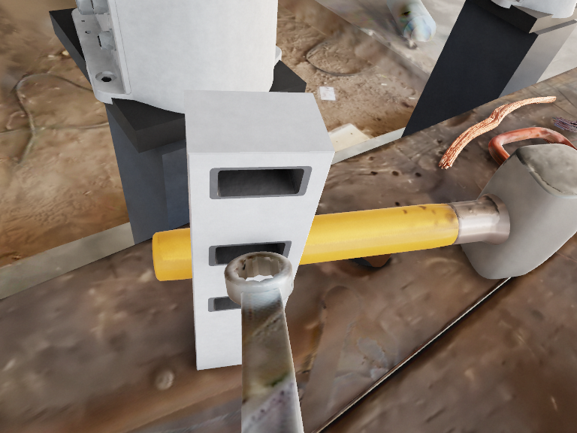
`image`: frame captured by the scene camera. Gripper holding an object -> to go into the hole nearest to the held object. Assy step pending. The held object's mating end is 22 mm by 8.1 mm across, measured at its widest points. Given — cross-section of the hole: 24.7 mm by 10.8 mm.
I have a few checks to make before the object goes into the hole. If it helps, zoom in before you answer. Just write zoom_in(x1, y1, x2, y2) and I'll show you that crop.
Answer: zoom_in(70, 83, 420, 433)
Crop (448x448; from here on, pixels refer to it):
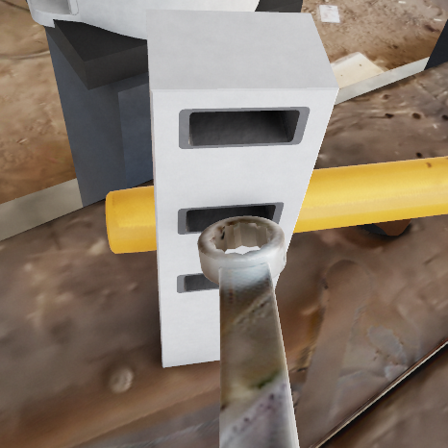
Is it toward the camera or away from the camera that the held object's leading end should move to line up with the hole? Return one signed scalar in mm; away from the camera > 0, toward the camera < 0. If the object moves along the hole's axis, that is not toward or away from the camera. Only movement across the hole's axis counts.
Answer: 1.3
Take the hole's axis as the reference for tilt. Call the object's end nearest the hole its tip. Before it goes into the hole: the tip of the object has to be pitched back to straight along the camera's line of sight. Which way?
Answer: Toward the lens
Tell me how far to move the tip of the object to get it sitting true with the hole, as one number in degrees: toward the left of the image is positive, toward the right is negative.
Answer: 4°
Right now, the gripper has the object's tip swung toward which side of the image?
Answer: Right
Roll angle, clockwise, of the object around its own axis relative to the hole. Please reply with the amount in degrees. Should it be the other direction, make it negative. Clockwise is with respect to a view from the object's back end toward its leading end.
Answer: -9
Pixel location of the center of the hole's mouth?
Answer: (230, 218)
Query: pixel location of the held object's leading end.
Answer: (240, 228)
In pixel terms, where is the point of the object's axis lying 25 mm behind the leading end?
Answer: (242, 282)
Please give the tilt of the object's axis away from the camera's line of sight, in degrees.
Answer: 30 deg
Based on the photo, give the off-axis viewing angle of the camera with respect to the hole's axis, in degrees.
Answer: 57 deg
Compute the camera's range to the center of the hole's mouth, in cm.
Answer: 14.7 cm
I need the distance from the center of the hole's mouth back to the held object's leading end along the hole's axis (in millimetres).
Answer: 4.5 mm
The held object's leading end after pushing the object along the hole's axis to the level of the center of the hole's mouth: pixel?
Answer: (237, 214)
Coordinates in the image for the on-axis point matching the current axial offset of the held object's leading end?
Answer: (232, 232)
